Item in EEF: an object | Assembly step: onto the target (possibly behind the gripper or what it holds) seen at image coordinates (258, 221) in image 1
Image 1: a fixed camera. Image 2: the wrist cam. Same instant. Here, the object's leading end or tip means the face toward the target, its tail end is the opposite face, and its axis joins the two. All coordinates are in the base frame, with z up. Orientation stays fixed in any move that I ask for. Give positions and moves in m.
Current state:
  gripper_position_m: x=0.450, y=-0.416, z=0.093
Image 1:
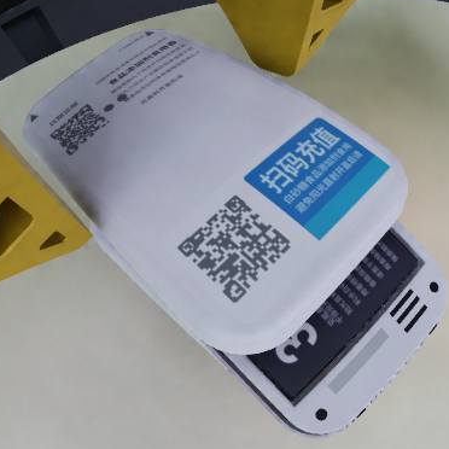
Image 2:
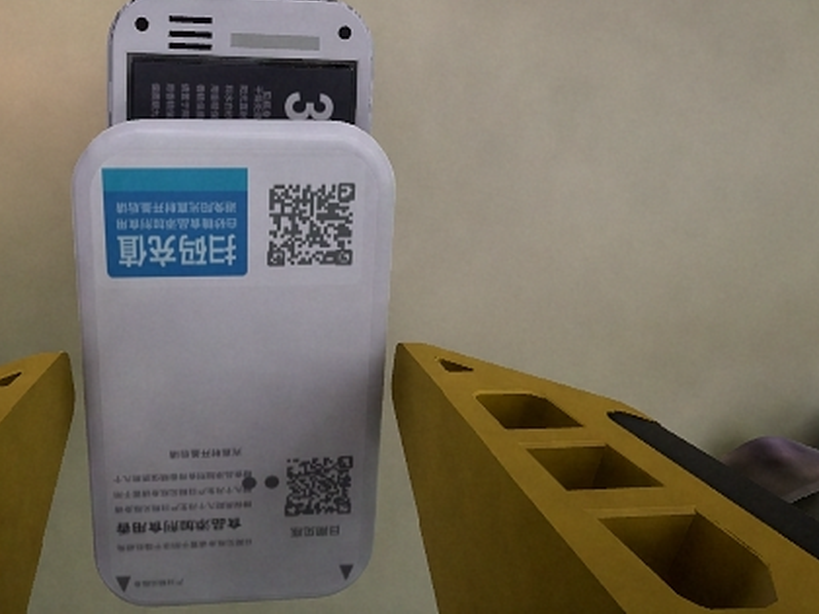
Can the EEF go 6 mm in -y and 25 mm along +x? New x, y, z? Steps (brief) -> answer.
Now at x=0.450, y=-0.416, z=0.093
Move by x=0.025, y=-0.006, z=0.000
x: 0.450 + 0.025 = 0.475
y: -0.416 - 0.006 = -0.422
z: 0.093 + 0.000 = 0.093
Final answer: x=0.475, y=-0.422, z=0.093
